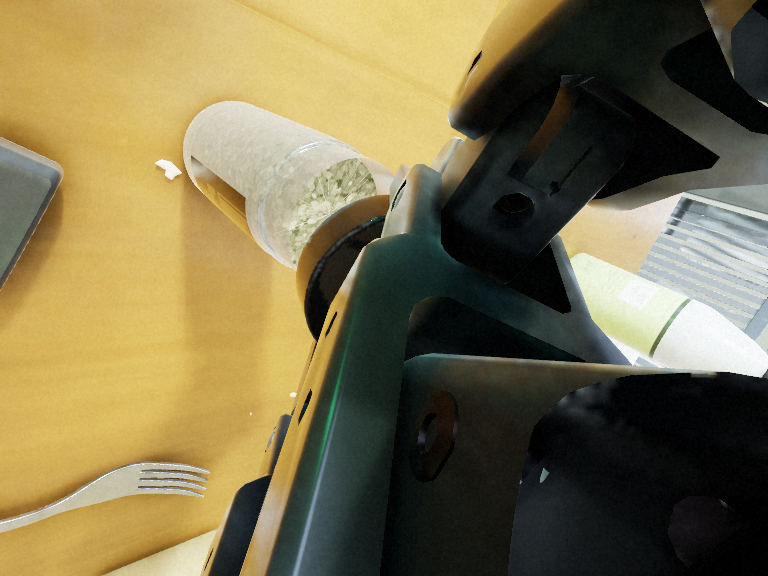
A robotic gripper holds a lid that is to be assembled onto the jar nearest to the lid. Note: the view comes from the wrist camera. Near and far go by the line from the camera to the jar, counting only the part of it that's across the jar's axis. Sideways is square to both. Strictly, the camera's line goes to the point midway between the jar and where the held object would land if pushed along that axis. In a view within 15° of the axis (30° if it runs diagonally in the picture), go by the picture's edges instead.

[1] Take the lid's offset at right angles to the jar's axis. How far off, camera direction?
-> 5 mm too far from the camera.
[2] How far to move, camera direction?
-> 5 mm toward the camera.
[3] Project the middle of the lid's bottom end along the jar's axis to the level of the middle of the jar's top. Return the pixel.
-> [329, 238]
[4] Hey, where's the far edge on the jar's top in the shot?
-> [365, 239]
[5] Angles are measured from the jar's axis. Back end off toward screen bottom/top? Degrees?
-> Toward screen bottom, 12°
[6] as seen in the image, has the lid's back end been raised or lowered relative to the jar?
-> it's been lowered.
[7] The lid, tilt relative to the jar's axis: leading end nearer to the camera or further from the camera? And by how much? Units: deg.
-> 14 deg further
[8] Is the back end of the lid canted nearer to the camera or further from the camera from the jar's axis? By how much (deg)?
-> 14 deg nearer
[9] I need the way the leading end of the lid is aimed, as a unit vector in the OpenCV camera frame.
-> [-0.34, -0.52, 0.78]
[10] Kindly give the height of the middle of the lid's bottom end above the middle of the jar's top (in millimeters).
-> 26
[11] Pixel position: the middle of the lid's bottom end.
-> [378, 273]
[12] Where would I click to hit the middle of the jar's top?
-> [329, 214]
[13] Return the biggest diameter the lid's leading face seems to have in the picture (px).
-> 165
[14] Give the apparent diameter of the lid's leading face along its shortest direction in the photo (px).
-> 134
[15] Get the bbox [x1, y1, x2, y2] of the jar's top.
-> [272, 151, 377, 268]
